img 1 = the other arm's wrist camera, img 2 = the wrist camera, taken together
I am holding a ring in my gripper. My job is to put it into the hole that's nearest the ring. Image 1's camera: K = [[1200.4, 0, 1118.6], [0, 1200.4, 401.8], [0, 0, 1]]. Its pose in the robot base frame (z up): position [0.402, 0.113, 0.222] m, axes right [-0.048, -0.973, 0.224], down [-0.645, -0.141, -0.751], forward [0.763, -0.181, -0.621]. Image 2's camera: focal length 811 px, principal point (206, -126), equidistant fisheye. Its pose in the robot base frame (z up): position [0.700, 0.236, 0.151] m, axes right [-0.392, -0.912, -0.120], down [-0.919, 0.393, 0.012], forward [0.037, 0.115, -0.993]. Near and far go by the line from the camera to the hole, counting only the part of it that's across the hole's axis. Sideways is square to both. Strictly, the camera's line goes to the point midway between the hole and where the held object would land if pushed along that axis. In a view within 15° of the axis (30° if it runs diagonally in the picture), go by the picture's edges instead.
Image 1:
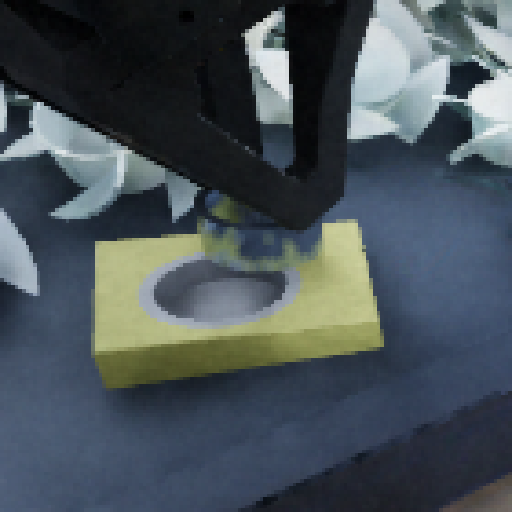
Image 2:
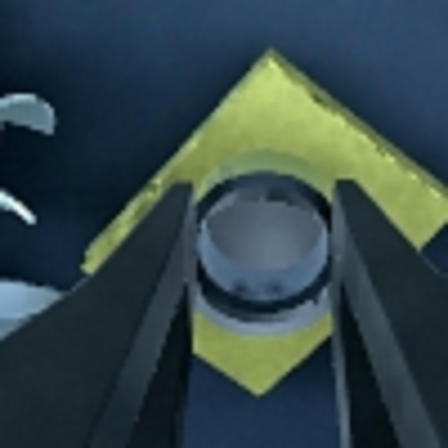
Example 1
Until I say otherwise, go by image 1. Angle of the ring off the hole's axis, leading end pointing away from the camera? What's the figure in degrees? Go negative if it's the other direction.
-0.8
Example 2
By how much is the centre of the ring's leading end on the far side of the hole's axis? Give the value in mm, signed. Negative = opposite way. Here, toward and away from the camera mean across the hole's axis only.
6.2
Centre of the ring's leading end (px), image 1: (264, 243)
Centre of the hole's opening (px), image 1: (221, 287)
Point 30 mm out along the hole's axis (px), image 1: (188, 173)
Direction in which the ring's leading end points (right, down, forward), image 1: [-0.27, 0.77, 0.58]
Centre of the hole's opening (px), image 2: (261, 264)
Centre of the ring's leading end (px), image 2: (265, 218)
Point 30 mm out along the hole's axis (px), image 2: (249, 361)
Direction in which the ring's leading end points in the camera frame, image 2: [0.10, 0.05, 0.99]
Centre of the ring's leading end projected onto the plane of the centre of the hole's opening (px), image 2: (267, 203)
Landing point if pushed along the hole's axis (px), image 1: (269, 265)
